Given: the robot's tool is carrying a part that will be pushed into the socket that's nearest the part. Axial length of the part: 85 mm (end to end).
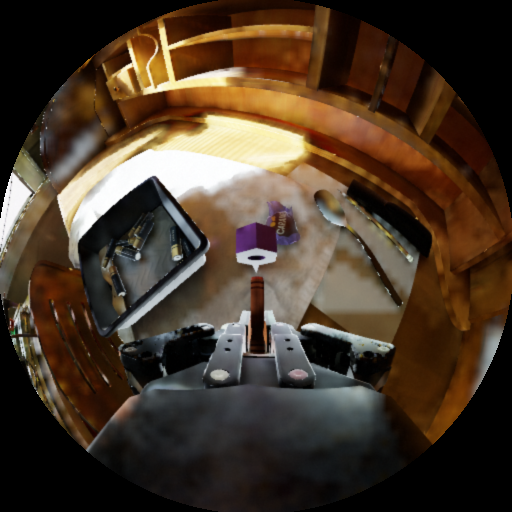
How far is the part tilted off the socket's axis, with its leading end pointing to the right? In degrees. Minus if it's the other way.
1
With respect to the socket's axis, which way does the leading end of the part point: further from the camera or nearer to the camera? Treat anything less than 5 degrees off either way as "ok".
ok
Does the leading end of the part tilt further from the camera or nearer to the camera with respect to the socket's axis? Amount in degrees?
4 degrees further
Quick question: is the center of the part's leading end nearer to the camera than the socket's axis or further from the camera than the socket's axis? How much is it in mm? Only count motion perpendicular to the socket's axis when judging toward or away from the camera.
Can't tell exactly from this view: somewhere between 5.0 mm nearer and 6.0 mm further. A closer look or another angle would help.
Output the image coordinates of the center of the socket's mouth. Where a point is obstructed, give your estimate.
(256, 257)
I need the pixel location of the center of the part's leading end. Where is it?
(257, 277)
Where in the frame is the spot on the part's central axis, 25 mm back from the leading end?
(257, 303)
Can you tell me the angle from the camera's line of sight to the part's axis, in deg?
70
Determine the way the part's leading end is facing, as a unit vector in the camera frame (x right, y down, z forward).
[0.00, -0.89, 0.46]
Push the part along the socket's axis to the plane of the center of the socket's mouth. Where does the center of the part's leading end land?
(256, 259)
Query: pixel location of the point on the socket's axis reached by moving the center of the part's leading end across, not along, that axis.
(256, 276)
